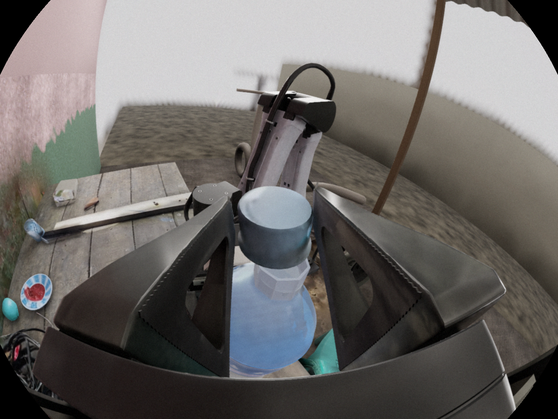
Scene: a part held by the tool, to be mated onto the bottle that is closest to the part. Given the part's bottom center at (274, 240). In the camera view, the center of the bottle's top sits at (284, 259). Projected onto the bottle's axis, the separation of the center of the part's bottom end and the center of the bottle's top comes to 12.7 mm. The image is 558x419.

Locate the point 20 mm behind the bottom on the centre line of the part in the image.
(278, 206)
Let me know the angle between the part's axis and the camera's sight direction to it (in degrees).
44°
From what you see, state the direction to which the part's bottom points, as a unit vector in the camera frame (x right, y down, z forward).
[-0.09, 0.79, 0.61]
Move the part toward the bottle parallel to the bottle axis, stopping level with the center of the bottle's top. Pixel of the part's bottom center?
(270, 259)
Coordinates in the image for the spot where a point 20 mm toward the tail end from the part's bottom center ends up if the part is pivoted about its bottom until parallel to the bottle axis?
(283, 204)
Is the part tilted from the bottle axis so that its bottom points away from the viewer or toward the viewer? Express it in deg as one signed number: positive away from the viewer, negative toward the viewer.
6
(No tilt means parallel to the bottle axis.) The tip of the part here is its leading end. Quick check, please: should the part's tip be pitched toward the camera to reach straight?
Yes
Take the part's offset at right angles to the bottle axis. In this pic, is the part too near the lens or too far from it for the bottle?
Too near
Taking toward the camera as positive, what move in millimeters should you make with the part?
-2.4 mm
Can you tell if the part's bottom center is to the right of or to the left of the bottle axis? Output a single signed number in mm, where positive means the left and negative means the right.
7.0
